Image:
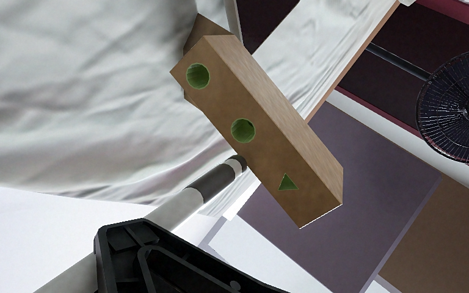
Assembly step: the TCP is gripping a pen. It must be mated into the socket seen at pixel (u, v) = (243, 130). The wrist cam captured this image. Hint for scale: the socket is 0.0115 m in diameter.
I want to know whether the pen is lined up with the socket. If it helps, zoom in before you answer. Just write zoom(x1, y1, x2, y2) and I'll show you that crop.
zoom(150, 70, 300, 220)
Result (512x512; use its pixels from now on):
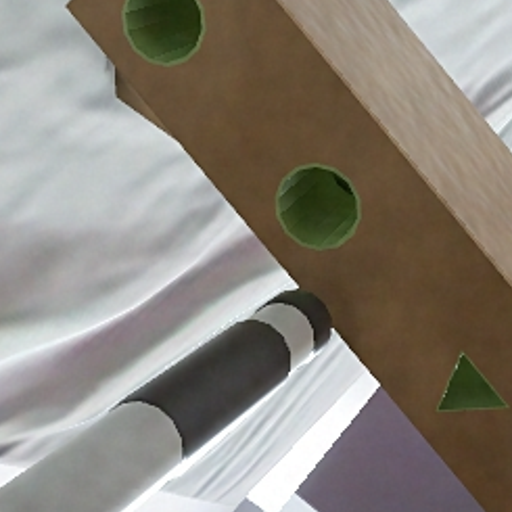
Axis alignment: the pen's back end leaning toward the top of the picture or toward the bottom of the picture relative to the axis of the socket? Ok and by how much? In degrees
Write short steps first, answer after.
Leading end at (300, 321)
50 mm back along its center line: (128, 455)
If it were straight, that would be at (155, 498)
The difference has a component of 37.4 px toward the top of the picture
At about 8.9 px/mm, that's 37.4 / 8.9 = 4.2 mm
Its back end leans asin(4.2 / 50) = 5° that way, so its leading end points toward the bottom of the picture
Answer: up, 5 degrees
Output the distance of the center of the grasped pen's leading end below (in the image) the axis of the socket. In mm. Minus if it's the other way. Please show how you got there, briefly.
Leading end at (300, 321), socket at (317, 207)
Gap along the axis ≈ 5.4 mm
Pushed straight in, it lands at (311, 308)
Its miss has a component of 101.5 px toward the bottom of the picture
Scale that way ≈ 6.72 px/mm
Offset = 101.5 / 6.72 = 15.1 mm
Answer: 15.1
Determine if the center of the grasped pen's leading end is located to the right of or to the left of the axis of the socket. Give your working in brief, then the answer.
Leading end at (300, 321), socket at (317, 207)
Gap along the axis ≈ 5.4 mm
Pushed straight in, it lands at (311, 308)
Its miss has a component of 4.9 px left
Scale that way ≈ 6.84 px/mm
Offset = 4.9 / 6.84 = 0.7 mm
Answer: left
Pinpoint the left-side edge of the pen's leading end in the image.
(267, 317)
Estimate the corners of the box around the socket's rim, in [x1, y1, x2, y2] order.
[278, 167, 356, 245]
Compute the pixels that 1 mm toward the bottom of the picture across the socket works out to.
6.9
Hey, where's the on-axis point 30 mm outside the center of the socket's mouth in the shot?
(245, 275)
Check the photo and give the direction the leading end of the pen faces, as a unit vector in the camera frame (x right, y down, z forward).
[0.35, -0.22, 0.91]
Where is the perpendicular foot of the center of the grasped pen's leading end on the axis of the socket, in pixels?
(306, 217)
